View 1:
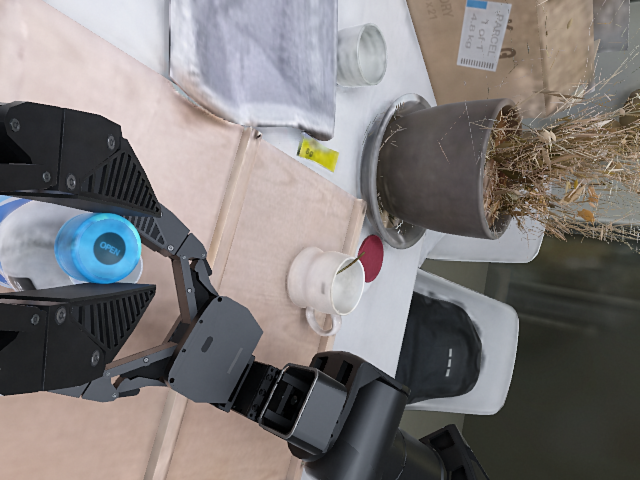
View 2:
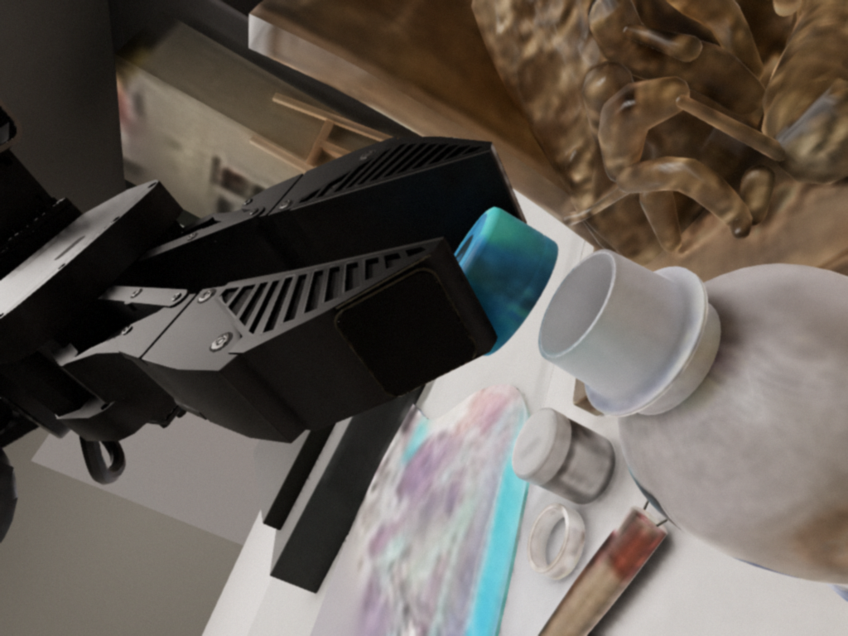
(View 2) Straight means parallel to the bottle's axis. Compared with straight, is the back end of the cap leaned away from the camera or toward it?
Away from the camera

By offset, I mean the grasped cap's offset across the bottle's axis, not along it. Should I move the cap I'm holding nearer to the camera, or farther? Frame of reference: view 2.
I should move it nearer.

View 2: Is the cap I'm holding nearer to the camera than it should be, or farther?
It's farther than it should be.

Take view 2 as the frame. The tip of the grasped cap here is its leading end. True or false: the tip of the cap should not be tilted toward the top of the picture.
False

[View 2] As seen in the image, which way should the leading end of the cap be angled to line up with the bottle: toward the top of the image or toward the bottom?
top

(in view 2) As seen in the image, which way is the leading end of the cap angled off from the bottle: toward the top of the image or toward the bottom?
bottom

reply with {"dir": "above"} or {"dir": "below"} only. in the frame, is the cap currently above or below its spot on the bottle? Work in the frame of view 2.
{"dir": "below"}

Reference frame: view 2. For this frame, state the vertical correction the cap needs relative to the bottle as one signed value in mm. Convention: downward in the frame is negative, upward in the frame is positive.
+5.0 mm
